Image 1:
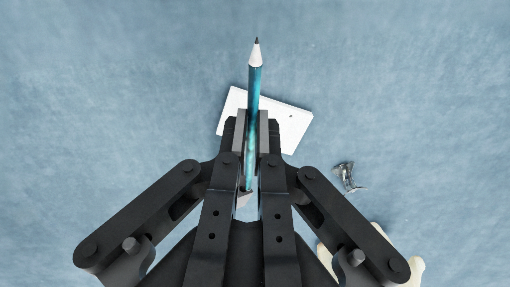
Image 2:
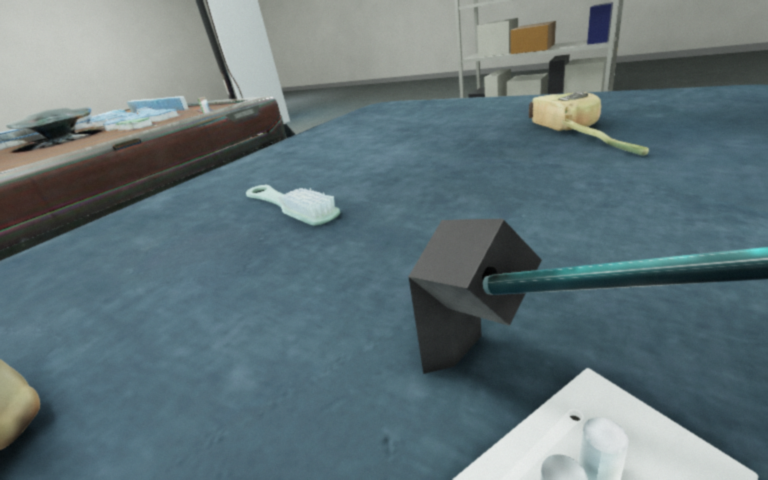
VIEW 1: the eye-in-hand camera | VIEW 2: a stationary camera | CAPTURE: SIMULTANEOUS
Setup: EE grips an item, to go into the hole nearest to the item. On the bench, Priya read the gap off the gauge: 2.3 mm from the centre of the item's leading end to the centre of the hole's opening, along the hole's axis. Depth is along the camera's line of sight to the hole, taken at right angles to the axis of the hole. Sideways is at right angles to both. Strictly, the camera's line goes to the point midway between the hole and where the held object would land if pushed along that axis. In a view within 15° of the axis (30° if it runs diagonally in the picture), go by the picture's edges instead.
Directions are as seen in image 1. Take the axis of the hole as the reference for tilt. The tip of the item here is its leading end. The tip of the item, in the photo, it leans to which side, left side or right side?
right

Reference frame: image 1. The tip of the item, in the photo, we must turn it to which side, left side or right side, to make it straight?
left
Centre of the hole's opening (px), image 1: (243, 188)
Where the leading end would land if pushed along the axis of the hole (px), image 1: (247, 189)

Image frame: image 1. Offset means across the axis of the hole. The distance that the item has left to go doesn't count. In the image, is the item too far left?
No

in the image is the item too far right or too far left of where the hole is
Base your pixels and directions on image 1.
too far right
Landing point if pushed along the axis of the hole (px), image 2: (482, 284)

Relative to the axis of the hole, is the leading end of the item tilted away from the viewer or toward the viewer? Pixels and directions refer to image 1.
Away
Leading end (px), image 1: (248, 188)
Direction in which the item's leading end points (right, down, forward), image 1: [-0.05, 0.54, 0.84]
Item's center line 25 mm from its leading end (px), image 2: (555, 279)
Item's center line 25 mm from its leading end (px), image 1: (248, 178)
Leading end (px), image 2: (486, 285)

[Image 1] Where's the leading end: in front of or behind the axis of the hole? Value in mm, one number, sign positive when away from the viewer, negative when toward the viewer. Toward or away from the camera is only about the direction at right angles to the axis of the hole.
2.4
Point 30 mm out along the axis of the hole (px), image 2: (564, 288)
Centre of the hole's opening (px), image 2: (490, 277)
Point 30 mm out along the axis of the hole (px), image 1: (251, 175)

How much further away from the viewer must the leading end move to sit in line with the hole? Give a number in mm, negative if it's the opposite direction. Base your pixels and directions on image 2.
3.5

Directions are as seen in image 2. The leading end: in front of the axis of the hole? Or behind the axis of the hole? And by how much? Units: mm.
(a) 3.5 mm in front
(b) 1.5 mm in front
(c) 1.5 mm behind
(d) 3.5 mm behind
a
